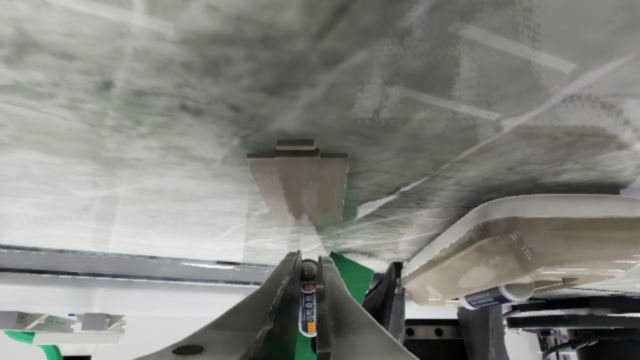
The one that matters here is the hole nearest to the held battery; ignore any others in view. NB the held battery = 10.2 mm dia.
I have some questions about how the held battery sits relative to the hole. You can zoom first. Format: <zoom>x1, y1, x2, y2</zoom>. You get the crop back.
<zoom>260, 240, 380, 360</zoom>
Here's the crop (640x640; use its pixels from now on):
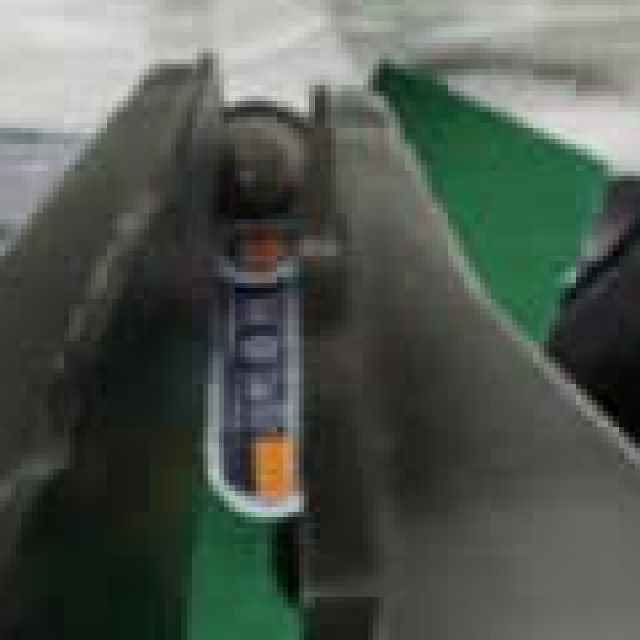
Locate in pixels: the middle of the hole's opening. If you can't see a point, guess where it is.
(336, 552)
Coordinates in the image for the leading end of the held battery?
(270, 461)
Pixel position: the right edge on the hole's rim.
(402, 552)
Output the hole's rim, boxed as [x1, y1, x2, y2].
[270, 481, 402, 625]
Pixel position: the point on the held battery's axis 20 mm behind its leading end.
(263, 332)
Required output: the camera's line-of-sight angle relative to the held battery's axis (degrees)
27.4 degrees
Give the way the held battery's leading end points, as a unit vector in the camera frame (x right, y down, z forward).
[0.01, 0.75, 0.66]
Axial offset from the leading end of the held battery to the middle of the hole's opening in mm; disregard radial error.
Hard to tell when looking along the axis: about 0 to 11 mm. A look from the side would settle it.
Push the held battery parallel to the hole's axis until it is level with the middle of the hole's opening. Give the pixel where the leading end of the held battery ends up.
(270, 462)
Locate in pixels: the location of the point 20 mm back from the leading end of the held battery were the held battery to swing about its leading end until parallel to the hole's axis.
(267, 453)
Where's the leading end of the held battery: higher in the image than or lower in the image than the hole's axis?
higher
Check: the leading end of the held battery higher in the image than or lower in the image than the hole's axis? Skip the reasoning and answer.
higher
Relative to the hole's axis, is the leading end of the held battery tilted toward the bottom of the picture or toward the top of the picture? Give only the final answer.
down
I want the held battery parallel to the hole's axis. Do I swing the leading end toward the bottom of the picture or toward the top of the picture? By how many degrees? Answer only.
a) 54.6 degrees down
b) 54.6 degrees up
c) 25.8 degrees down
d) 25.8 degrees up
d
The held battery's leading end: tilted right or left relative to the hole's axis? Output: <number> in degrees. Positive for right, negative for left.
+1.3
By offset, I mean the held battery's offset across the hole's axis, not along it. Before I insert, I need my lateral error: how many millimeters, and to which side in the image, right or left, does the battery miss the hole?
5 mm, left
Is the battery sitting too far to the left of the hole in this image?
Yes
